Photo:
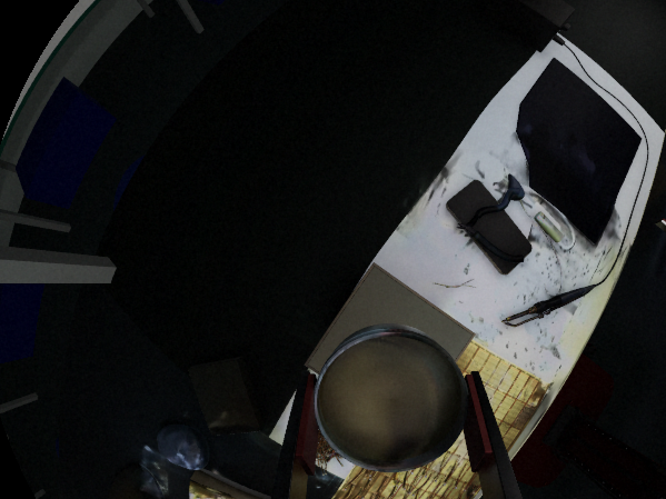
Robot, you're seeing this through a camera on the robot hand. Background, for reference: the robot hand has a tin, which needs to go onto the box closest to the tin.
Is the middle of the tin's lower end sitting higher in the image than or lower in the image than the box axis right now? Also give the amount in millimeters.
16.5 mm higher
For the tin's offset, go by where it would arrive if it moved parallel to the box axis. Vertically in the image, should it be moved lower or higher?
Lower
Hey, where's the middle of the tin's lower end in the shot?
(389, 387)
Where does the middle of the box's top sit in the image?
(390, 351)
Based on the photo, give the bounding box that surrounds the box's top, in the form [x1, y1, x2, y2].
[303, 261, 476, 429]
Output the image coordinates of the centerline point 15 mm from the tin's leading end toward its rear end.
(390, 398)
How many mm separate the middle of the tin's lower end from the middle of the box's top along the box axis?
Can't tell exactly when looking along the axis: about 140 to 174 mm. A side view would help.
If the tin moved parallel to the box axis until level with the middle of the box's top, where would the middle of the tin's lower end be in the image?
(382, 335)
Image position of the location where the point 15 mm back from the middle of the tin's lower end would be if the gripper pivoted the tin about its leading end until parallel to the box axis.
(391, 398)
